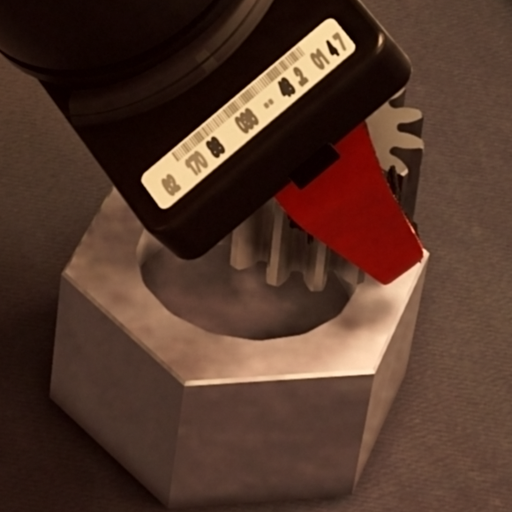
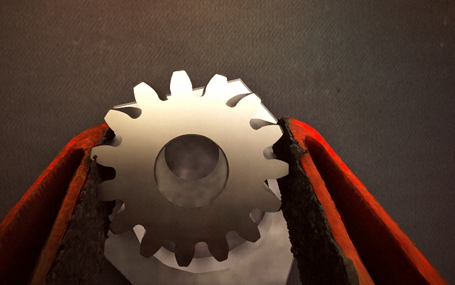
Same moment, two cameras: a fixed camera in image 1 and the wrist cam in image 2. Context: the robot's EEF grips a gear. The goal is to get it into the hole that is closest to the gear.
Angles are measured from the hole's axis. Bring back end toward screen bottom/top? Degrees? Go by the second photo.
Toward screen top, 3°
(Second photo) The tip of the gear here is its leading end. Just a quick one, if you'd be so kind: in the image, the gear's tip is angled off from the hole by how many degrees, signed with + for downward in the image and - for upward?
-3°
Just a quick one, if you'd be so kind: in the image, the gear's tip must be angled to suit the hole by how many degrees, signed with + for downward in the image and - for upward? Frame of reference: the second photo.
+3°
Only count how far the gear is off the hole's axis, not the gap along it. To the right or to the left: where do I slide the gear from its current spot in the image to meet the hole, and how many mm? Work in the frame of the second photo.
To the right, 3 mm
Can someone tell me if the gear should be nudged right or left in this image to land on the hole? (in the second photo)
It should be nudged right.
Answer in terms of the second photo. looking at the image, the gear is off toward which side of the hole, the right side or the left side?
the left side
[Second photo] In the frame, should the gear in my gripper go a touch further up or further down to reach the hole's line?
down
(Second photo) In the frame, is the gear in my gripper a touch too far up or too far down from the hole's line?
up
